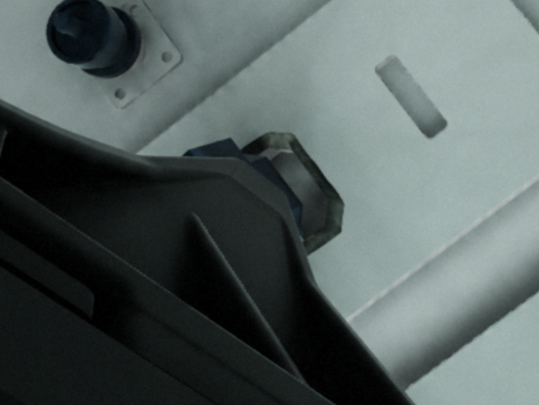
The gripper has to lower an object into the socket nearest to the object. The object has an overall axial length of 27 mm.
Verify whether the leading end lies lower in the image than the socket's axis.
yes

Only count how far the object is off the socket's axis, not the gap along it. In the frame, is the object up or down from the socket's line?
It's down from the line in the frame.

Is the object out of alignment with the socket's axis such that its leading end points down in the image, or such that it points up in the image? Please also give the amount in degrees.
up, 12.9 degrees

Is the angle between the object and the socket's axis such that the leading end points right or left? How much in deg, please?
right, 8.9 degrees

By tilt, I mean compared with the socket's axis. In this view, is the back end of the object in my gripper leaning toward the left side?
Yes

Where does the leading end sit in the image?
(267, 194)

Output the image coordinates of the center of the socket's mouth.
(289, 190)

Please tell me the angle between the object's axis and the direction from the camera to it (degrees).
25.4 degrees

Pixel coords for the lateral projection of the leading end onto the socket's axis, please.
(283, 189)

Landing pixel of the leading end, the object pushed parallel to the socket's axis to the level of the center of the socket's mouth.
(273, 196)

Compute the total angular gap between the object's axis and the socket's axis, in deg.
15.8 degrees
